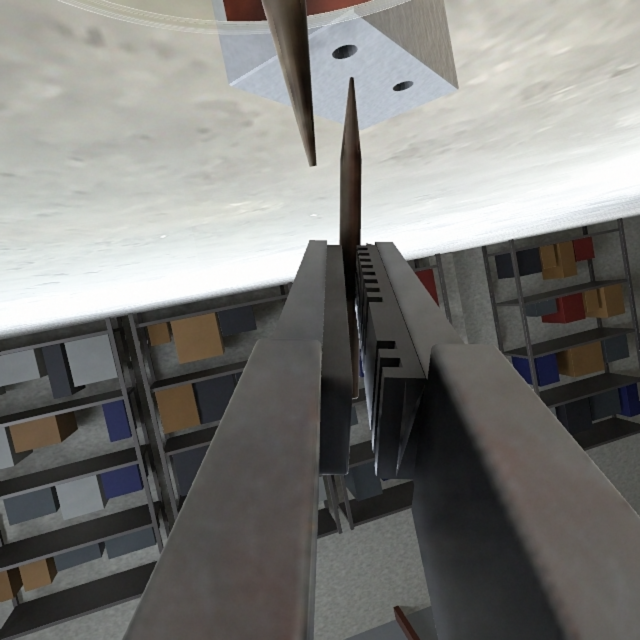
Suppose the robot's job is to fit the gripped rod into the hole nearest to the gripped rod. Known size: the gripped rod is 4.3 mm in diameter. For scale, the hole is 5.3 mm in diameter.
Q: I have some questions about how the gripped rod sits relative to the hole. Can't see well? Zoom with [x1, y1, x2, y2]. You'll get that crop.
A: [190, 0, 470, 280]
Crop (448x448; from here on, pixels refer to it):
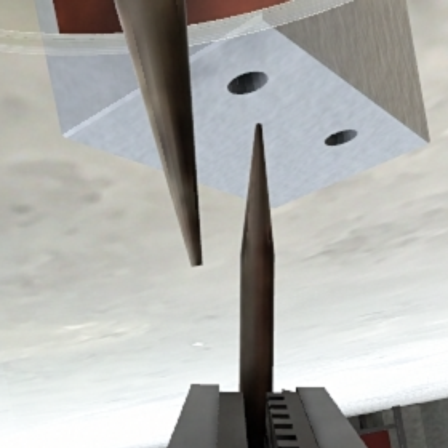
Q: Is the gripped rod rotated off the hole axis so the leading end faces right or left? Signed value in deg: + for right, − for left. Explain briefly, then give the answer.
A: Leading end at [258, 124]
30 mm back along its center line: [256, 366]
If it were straight, that would be at [303, 361]
The difference has a component of 46.8 px left
At about 7.85 px/mm, that's 46.8 / 7.85 = 6.0 mm
Its back end leans asin(6.0 / 30) = 12° that way, so its leading end points right
Answer: 12
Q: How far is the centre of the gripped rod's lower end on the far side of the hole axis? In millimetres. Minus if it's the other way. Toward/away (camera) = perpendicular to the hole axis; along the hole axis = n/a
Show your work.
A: Leading end at [258, 124], hole at [247, 83]
Gap along the axis ≈ 6.8 mm
Pushed straight in, it lands at [248, 69]
Its miss has a component of 13.1 px to the near side
Scale that way ≈ 3.89 px/mm
Offset = 13.1 / 3.89 = 3.4 mm
Answer: -3.4
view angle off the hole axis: 65°
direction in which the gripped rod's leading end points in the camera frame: [0.01, -1.00, -0.07]
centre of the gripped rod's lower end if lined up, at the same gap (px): [257, 136]
